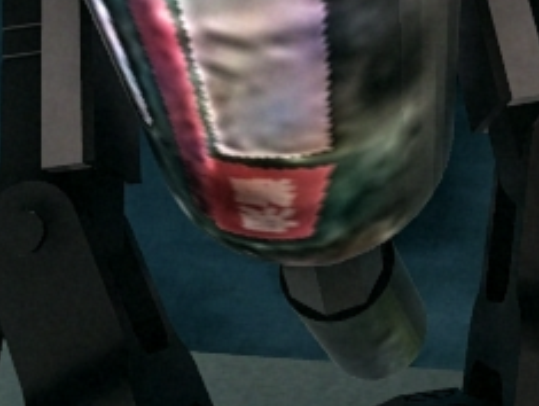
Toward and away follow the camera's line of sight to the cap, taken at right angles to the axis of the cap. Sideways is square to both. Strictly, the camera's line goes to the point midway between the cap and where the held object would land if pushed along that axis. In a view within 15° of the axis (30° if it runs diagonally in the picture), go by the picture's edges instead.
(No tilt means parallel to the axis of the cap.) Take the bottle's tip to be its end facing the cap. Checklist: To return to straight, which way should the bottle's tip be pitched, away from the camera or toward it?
The tip should be pitched 9° toward the camera.

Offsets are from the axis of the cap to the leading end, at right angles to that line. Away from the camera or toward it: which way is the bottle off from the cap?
toward

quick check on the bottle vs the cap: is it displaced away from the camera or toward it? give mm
toward the camera, 3.4 mm

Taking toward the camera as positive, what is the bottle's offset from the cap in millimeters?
3.4 mm

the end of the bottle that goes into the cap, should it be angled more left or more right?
right

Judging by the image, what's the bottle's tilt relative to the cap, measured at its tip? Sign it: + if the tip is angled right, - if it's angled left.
-10°

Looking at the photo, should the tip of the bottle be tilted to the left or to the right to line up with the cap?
To the right.
